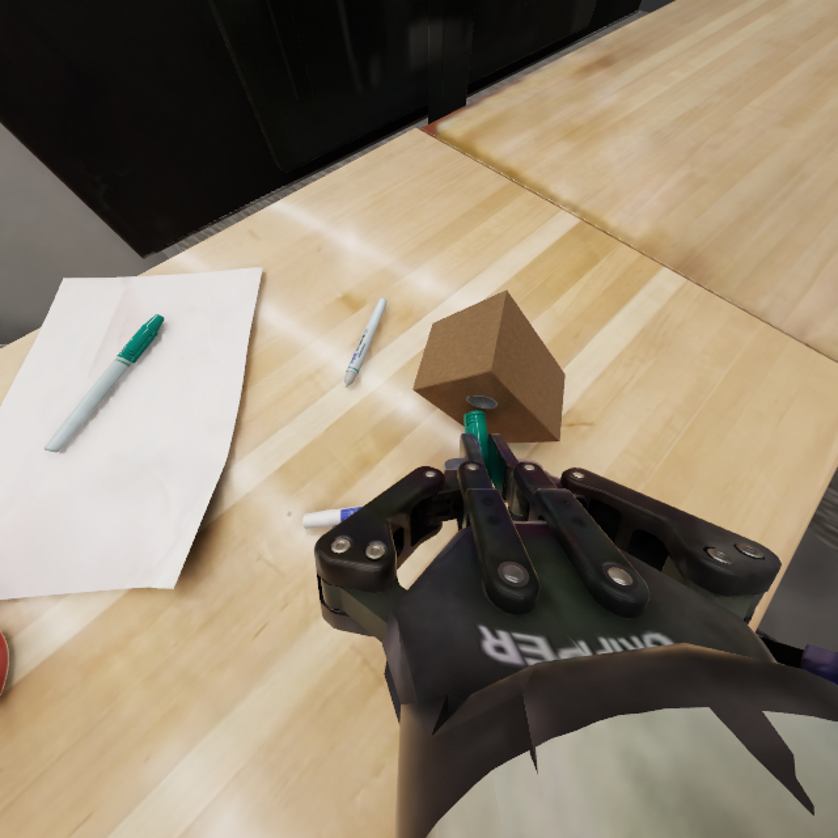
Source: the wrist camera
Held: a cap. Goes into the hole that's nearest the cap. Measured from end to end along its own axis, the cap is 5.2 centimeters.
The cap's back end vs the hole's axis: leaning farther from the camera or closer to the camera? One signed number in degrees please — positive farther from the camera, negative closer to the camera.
-2
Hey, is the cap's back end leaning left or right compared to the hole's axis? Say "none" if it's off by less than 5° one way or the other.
right
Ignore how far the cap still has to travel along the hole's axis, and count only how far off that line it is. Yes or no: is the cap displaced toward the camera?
No
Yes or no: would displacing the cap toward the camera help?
Yes
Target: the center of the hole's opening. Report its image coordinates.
[481, 402]
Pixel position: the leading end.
[474, 414]
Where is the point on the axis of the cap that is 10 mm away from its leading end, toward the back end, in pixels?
[475, 429]
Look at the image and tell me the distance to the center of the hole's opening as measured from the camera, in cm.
17.5 cm
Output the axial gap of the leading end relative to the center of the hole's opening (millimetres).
5
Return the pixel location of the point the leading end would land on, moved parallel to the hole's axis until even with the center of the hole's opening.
[475, 407]
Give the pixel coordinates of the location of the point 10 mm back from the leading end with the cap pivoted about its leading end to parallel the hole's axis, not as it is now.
[471, 429]
